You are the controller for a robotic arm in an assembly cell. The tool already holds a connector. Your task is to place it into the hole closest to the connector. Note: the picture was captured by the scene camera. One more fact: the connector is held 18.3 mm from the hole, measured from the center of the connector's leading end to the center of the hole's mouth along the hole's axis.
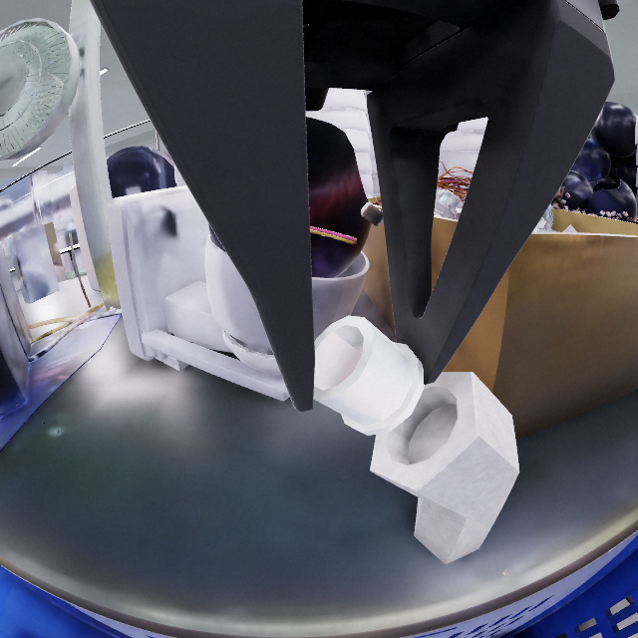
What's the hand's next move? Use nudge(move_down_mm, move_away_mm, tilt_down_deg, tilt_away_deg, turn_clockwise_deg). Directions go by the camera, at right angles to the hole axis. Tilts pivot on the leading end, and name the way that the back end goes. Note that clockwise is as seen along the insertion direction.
nudge(1.1, 1.7, -3, 15, 0)
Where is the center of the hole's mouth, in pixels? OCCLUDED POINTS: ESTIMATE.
(420, 424)
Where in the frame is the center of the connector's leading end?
(381, 388)
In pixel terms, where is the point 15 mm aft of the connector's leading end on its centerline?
(341, 361)
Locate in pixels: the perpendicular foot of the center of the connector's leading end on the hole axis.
(376, 390)
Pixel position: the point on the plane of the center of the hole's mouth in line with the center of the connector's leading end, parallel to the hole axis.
(425, 423)
